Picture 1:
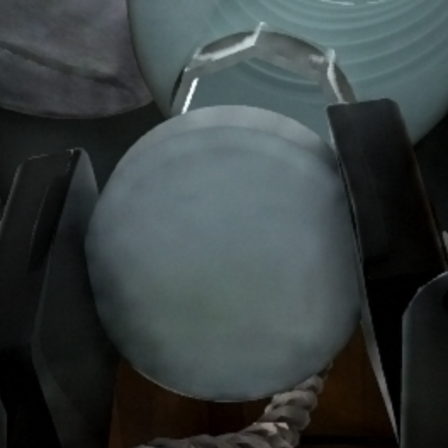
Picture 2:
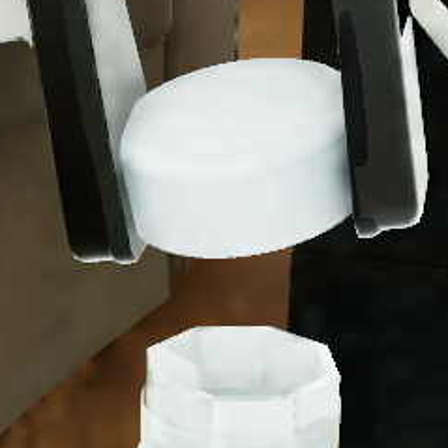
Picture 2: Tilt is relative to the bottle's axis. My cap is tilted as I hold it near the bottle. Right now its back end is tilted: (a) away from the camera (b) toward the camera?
b

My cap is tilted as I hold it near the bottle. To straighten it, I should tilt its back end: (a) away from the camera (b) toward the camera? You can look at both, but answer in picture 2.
a

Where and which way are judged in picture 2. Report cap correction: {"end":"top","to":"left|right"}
{"end":"top","to":"right"}

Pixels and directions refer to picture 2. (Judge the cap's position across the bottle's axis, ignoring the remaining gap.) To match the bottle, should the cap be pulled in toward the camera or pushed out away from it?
Pulled in
